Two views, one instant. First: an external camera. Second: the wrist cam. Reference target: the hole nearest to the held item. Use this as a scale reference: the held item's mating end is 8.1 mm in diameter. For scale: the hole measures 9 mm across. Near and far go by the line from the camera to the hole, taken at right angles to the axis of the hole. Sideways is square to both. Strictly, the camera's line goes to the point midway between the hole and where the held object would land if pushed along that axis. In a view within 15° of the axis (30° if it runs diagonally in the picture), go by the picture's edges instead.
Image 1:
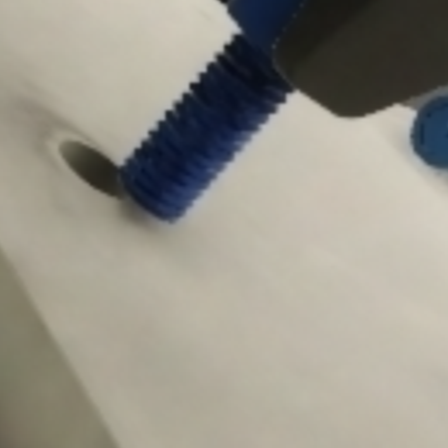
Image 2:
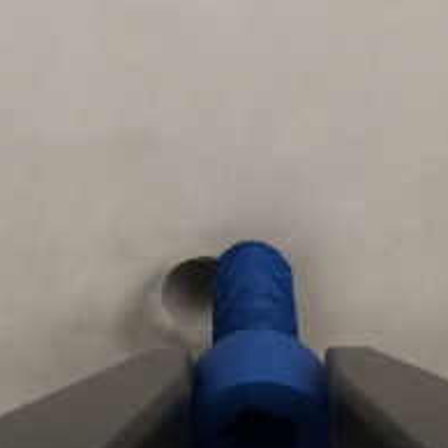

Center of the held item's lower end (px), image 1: (146, 196)
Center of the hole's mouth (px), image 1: (96, 167)
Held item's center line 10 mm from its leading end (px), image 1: (209, 123)
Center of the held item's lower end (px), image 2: (252, 275)
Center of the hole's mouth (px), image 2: (204, 294)
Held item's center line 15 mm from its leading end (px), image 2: (256, 357)
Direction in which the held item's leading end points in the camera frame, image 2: [0.00, -0.34, 0.94]
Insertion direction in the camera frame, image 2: [-0.01, -0.40, 0.92]
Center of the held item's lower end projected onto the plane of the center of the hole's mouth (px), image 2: (252, 267)
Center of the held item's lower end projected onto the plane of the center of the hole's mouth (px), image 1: (137, 206)
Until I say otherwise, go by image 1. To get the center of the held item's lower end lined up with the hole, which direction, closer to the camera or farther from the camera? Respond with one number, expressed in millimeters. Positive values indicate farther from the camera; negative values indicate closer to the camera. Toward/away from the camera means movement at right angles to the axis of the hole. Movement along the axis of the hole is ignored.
2
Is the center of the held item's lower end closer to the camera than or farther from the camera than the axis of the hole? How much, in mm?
2 mm closer
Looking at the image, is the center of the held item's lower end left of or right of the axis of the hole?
Right
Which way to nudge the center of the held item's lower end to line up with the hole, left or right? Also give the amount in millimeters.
6 mm left
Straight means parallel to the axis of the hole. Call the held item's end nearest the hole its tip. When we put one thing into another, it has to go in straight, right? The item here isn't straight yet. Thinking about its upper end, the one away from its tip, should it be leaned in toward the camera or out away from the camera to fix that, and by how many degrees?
In toward the camera, 3 degrees.
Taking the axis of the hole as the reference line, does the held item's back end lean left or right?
Right
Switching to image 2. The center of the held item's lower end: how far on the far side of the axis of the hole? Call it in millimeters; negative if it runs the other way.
-3
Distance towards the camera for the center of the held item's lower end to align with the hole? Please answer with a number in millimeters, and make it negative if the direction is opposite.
-3
